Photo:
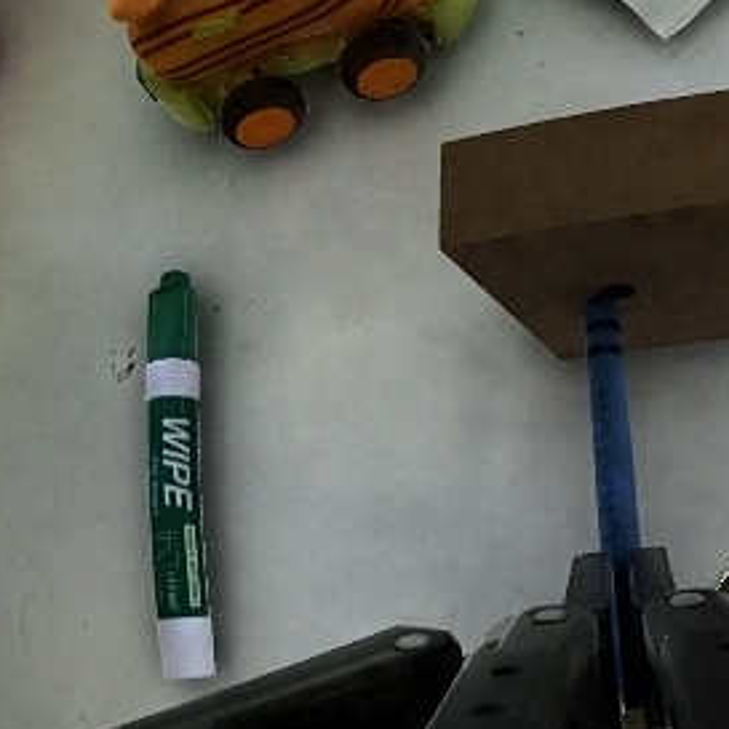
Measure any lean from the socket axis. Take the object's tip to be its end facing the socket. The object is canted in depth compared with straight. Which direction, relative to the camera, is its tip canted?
Away from the camera
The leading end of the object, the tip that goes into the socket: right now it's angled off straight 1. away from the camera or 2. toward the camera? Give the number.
1
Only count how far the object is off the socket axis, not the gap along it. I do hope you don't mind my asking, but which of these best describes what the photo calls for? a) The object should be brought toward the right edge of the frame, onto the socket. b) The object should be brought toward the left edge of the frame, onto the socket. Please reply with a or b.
a
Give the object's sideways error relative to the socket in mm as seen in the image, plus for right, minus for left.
-3.4 mm
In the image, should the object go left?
No
